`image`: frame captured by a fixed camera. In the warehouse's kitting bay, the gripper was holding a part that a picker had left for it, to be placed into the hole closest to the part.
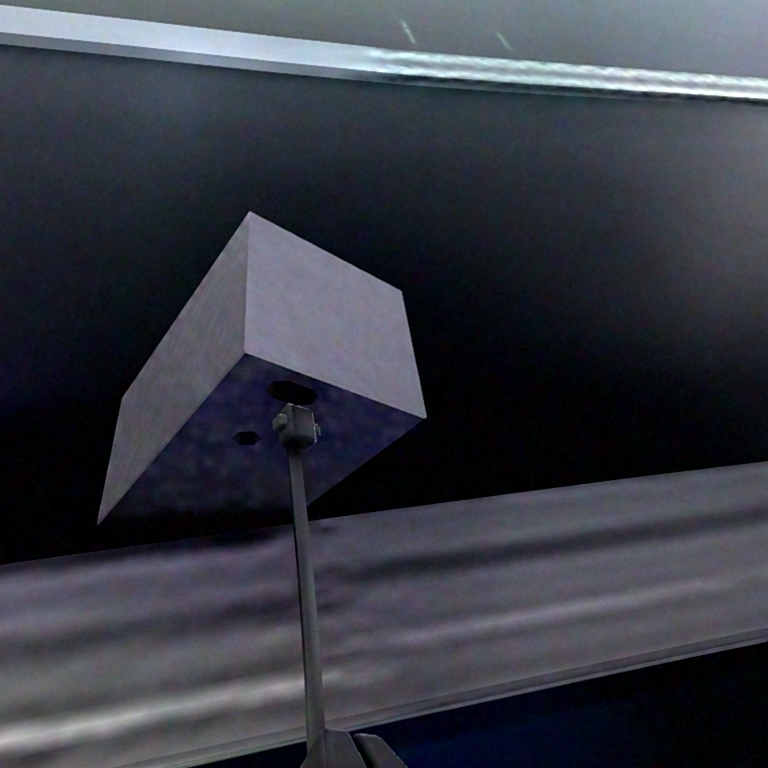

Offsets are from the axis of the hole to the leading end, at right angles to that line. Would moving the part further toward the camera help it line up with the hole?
No
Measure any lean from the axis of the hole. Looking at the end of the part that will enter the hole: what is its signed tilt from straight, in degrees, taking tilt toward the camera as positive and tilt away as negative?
-4°
